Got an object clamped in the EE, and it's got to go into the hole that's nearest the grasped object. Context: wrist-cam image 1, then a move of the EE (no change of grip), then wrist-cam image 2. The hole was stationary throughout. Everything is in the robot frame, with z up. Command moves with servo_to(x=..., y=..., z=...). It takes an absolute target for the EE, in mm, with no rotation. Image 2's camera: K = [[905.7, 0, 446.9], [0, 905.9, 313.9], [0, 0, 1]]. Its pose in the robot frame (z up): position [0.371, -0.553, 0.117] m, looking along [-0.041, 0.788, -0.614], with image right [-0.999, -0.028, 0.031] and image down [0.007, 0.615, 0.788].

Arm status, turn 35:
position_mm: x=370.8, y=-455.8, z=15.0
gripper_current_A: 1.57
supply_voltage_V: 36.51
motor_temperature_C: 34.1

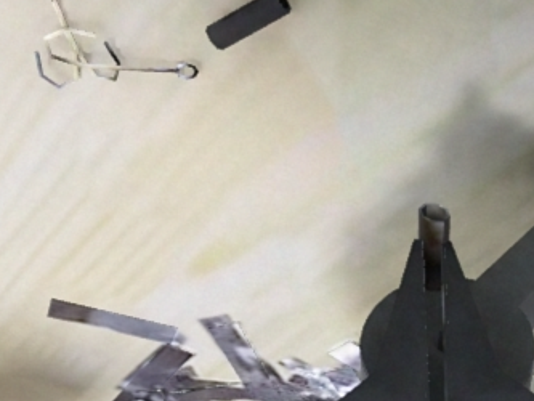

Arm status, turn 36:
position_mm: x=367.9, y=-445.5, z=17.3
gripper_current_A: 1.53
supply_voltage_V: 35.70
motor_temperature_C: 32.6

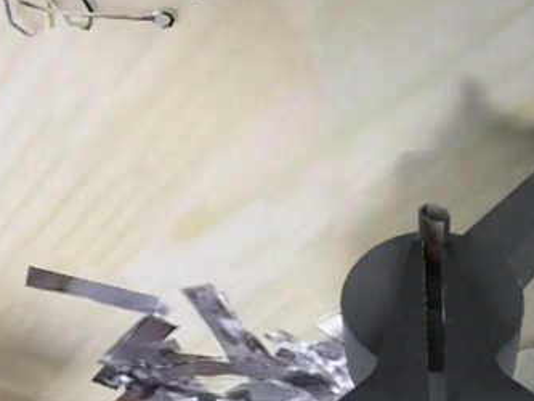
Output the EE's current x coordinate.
367.9 mm

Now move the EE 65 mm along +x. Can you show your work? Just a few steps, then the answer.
Now at x=367.9, y=-445.5, z=17.3
Move by x=65.0, y=0.0, z=0.0
x: 367.9 + 65.0 = 432.9
y: -445.5 + 0.0 = -445.5
z: 17.3 + 0.0 = 17.3
So: servo_to(x=432.9, y=-445.5, z=17.3)

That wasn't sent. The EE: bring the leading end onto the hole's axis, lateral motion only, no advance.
servo_to(x=367.7, y=-445.5, z=13.8)
